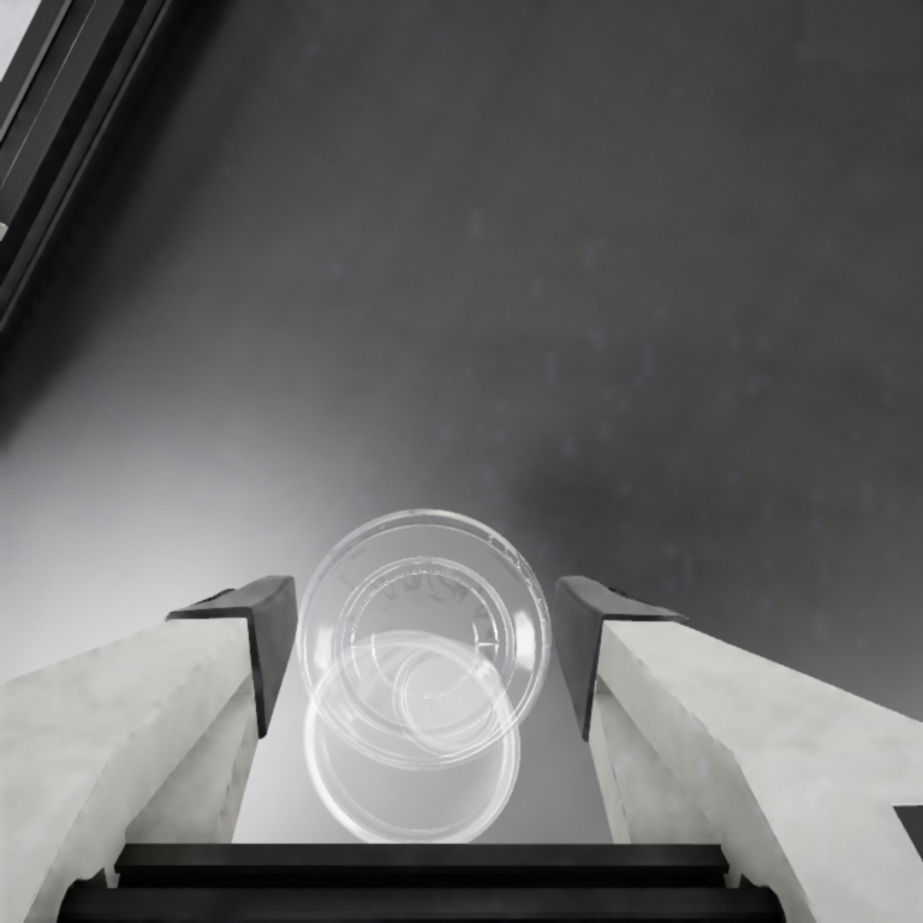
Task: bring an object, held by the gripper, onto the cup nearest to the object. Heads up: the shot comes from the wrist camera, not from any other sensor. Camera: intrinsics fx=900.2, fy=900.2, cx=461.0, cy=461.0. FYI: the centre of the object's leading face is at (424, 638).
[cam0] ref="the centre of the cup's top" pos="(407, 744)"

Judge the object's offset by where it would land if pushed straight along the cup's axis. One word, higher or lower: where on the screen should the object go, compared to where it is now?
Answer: lower

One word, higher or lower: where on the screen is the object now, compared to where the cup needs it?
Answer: higher

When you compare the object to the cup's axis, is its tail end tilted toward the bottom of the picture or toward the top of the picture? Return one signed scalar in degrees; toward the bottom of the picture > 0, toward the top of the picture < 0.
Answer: -1

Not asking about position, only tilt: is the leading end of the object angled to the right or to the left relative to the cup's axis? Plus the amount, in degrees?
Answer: Left, 14 degrees
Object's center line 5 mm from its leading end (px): (424, 643)
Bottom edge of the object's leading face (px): (424, 769)
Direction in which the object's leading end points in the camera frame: [-0.04, 0.02, 1.00]
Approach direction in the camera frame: [0.21, 0.00, 0.98]
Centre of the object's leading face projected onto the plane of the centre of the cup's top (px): (433, 631)
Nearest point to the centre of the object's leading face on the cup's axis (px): (397, 755)
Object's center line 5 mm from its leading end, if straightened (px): (417, 644)
